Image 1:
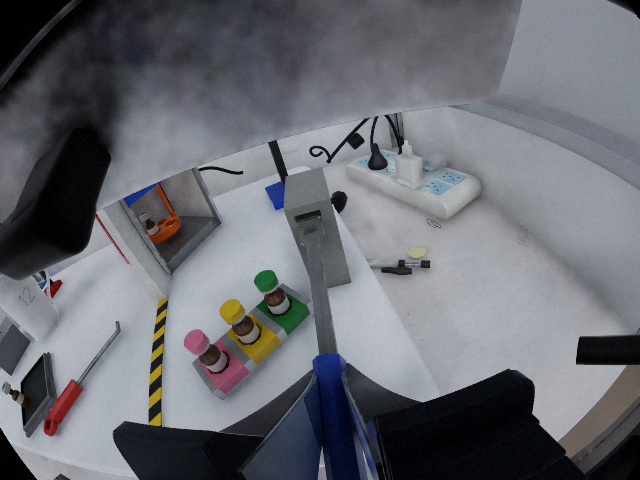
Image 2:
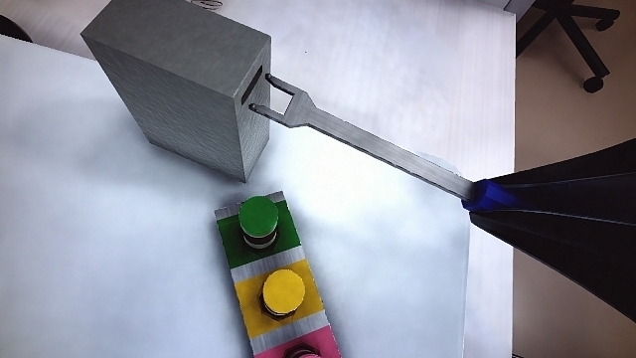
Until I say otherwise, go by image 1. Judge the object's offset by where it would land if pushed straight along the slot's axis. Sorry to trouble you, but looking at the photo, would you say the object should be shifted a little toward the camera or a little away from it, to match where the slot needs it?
toward
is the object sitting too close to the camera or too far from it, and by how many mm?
too far from the camera, 2 mm
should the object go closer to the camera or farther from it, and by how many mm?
closer to the camera, 2 mm
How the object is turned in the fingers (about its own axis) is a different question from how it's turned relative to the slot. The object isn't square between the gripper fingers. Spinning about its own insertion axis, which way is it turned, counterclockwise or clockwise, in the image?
counterclockwise
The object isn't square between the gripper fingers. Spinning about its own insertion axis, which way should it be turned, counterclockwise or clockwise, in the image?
clockwise
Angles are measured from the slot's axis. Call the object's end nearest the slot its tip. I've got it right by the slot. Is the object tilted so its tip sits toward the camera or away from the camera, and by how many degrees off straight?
Tip toward the camera, 5°
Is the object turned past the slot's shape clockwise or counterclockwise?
counterclockwise
